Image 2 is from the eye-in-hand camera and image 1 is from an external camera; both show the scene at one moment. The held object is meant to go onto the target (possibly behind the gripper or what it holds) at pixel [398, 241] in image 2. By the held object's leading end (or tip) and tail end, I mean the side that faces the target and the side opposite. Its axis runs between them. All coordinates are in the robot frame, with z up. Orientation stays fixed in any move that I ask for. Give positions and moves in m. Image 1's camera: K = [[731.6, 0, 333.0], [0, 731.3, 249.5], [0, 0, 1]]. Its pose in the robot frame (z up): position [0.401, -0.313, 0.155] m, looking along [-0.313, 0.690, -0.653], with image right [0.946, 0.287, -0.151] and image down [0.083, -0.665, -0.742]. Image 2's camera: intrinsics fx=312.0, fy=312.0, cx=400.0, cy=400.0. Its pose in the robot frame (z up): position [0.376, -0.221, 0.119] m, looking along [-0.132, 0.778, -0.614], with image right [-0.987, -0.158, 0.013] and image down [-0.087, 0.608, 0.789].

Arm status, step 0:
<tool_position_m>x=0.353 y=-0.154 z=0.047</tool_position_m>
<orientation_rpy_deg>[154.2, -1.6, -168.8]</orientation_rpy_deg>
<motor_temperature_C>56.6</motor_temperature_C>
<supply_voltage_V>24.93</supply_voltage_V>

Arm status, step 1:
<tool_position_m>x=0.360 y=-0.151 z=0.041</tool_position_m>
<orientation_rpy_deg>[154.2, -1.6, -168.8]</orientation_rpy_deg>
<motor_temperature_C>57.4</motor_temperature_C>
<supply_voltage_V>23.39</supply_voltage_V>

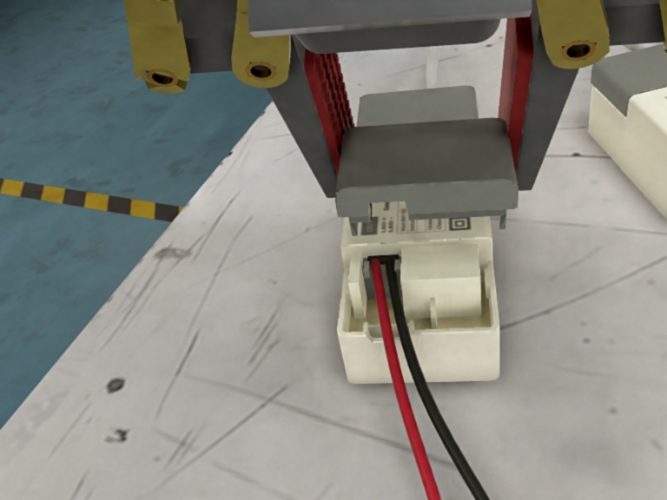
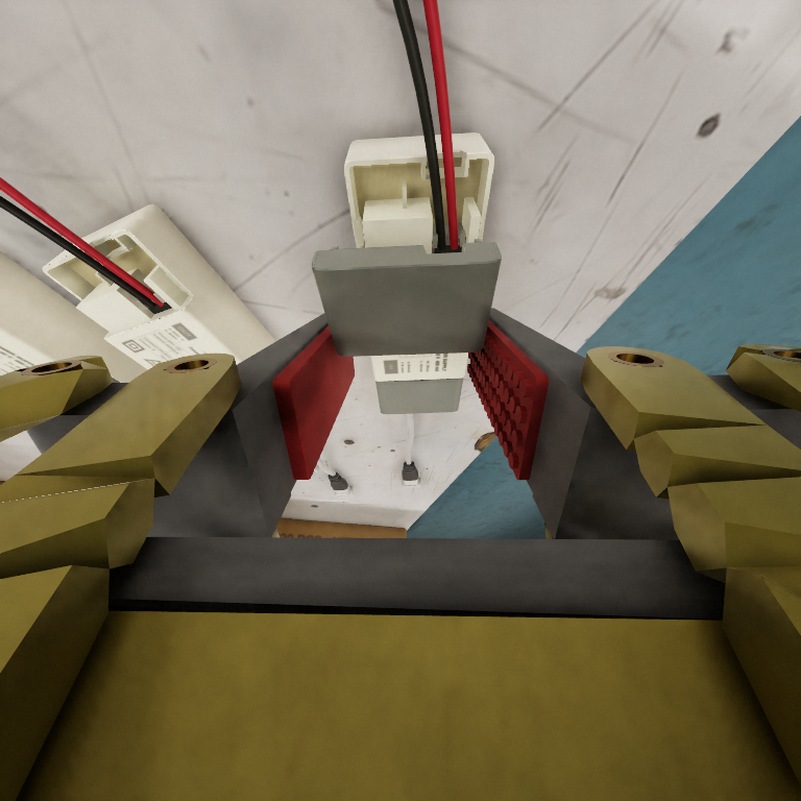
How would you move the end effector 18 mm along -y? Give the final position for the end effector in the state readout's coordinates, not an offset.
x=0.360 y=-0.169 z=0.041
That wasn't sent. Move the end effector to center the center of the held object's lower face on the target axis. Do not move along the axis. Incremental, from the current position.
x=0.003 y=-0.003 z=0.000
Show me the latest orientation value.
[154.2, -1.6, -168.8]
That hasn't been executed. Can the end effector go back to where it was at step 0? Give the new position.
x=0.353 y=-0.154 z=0.047
